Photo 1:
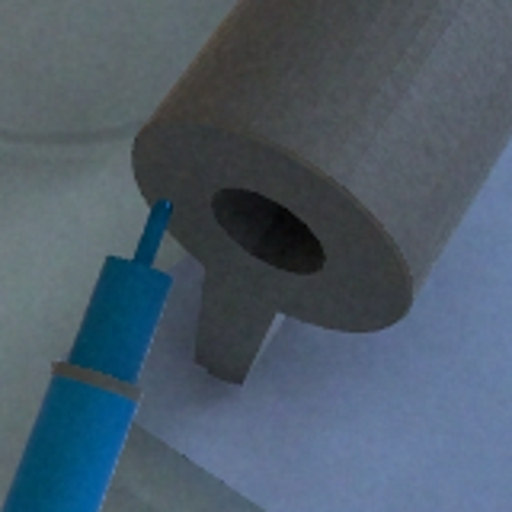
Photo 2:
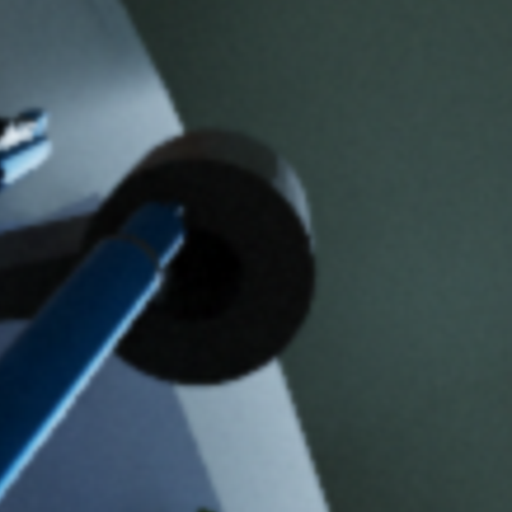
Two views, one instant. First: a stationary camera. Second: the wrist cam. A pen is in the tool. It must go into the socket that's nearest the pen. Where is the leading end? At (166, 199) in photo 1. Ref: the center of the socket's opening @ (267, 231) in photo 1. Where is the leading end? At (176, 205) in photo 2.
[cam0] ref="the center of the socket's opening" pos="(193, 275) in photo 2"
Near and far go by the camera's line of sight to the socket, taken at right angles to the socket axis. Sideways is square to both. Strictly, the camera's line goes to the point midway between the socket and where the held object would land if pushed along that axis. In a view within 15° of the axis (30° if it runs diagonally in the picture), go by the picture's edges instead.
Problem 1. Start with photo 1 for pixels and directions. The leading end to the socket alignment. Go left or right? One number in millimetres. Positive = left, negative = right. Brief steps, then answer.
Leading end at (166, 199), socket at (267, 231)
Gap along the axis ≈ 2.9 mm
Pushed straight in, it lands at (178, 182)
Its miss has a component of 101.8 px left
Scale that way ≈ 7.95 px/mm
Offset = 101.8 / 7.95 = 12.8 mm
Answer: -12.8
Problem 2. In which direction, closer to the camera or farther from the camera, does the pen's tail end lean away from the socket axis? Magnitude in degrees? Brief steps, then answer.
If it were straight, the pen would be seen about 65° from end-on
It's seen about 80° from end-on
Its tail end leans 80 - 65 = 15° farther from the camera, so its leading end points closer to the camera
Answer: farther, 15°
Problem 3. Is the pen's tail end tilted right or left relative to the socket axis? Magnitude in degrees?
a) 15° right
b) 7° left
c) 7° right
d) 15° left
a
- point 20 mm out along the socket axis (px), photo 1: (183, 357)
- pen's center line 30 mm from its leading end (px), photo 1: (79, 429)
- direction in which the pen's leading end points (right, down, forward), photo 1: [0.30, -0.91, 0.30]
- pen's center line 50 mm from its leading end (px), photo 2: (53, 356)
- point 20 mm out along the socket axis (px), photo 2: (184, 304)
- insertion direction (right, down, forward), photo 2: [0.22, -0.25, 0.94]
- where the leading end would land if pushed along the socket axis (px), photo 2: (177, 202)
